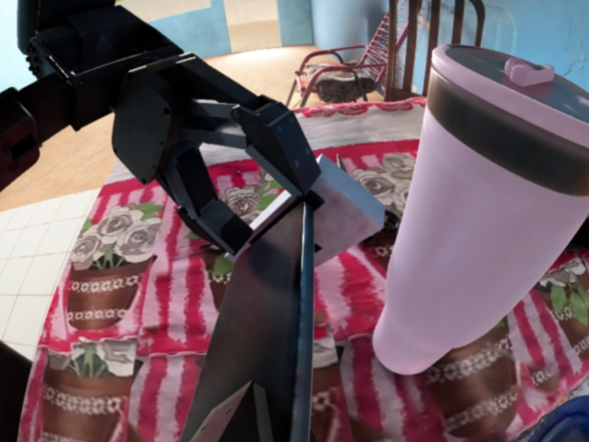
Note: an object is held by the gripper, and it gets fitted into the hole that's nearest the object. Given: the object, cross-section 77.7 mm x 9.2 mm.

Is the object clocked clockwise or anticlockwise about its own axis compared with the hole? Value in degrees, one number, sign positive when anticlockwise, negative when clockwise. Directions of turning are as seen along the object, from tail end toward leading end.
-7

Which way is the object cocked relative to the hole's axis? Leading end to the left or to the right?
Left

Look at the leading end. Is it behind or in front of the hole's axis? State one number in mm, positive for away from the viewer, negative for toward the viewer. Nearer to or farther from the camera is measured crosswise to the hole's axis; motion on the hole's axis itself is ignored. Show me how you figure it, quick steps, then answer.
Leading end at [272, 233], hole at [282, 225]
Gap along the axis ≈ 12.5 mm
Pushed straight in, it lands at [277, 221]
Its miss has a component of 1.7 px toward the viewer
Scale that way ≈ 0.85 px/mm
Offset = 1.7 / 0.85 = 2.0 mm
Final answer: -2.0

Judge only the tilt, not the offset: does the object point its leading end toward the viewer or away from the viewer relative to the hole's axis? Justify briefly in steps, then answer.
If it were straight, the object would be seen about 52° from end-on
It's seen about 36° from end-on
Its tail end leans 52 - 36 = 16° toward the viewer, so its leading end points away from the viewer
Final answer: Away

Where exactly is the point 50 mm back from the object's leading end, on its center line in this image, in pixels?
[262, 281]

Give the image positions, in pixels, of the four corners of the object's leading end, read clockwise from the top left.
[239, 254], [301, 201], [309, 208], [247, 260]

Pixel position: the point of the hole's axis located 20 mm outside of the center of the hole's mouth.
[273, 244]

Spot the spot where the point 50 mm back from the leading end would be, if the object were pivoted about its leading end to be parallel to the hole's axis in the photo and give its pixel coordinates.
[246, 289]

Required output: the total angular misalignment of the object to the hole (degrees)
18°
